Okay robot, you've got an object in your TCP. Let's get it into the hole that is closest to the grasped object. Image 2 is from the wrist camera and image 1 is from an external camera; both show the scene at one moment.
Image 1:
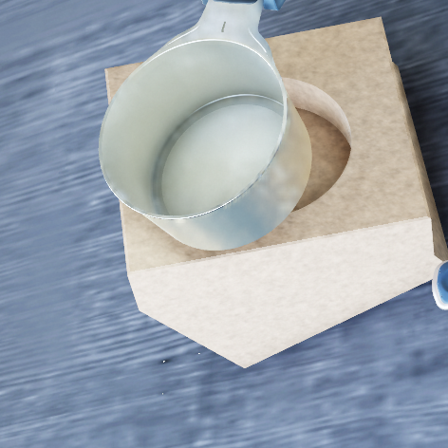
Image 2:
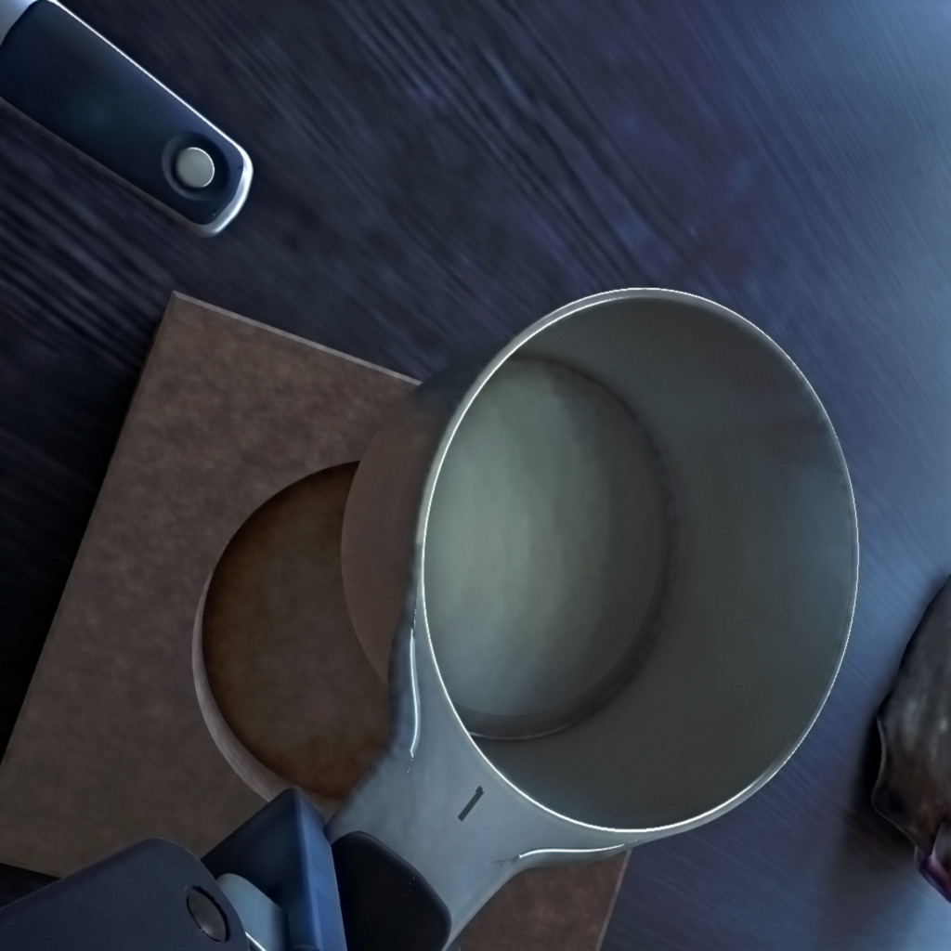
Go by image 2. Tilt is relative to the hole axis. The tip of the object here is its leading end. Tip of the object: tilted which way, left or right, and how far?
17° to the left
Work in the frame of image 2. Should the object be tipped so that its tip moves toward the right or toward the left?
Its tip should move toward the right.
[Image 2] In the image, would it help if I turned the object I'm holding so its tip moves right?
Yes
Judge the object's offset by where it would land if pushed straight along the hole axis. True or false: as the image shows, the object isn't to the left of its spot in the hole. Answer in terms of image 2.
True
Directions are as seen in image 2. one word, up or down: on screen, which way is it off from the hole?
up
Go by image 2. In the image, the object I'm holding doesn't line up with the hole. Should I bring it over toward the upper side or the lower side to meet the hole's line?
lower
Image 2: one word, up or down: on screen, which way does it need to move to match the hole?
down
